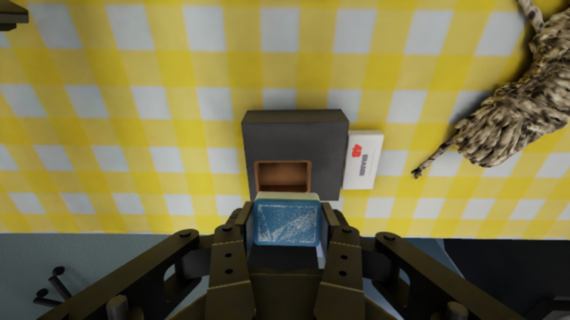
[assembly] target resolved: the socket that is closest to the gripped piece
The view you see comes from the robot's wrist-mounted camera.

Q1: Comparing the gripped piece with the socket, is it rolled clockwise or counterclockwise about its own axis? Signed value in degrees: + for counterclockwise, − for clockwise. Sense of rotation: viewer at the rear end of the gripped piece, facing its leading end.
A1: -2
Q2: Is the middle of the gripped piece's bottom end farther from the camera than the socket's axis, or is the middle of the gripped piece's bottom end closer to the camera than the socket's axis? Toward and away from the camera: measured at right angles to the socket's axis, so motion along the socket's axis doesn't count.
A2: farther
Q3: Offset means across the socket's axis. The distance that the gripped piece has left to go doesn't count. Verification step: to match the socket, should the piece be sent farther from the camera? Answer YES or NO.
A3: NO
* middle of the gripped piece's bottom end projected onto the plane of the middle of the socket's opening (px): [287, 179]
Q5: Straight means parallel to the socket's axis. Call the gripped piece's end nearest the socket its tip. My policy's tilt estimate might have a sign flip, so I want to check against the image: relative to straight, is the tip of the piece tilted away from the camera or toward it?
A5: The tip is tilted away from the camera.
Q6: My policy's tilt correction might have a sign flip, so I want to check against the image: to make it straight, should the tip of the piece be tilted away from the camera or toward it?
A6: The tip should be tilted toward the camera.
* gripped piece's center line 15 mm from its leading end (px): [287, 221]
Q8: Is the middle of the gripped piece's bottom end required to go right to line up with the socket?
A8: no
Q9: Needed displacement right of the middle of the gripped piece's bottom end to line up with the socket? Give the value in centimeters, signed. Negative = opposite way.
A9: -0.36
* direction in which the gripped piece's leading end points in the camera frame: [0.02, -0.20, 0.98]
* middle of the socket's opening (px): [282, 178]
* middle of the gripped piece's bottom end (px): [287, 211]
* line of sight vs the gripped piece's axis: 25°
